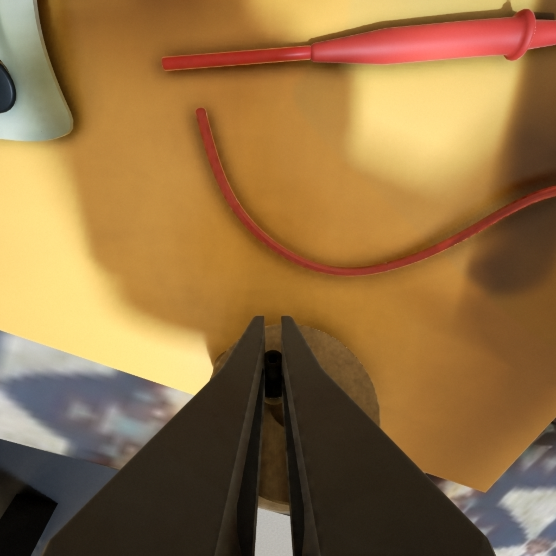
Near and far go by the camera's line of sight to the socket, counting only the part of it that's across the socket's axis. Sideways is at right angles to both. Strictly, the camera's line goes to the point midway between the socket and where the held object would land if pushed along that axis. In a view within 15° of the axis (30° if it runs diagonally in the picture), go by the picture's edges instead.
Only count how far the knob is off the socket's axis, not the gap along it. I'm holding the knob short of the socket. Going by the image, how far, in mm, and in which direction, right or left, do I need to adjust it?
8.2 mm, right
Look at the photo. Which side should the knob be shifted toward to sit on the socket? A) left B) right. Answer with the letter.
B
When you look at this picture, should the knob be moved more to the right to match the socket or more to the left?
right
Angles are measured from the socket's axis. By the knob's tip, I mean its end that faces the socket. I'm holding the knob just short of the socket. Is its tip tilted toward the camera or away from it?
Toward the camera.
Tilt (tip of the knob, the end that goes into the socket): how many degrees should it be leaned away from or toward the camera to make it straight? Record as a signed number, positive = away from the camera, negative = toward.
2°
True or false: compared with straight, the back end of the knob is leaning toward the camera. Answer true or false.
false
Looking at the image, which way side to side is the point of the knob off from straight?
Right
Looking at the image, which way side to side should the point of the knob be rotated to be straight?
Left
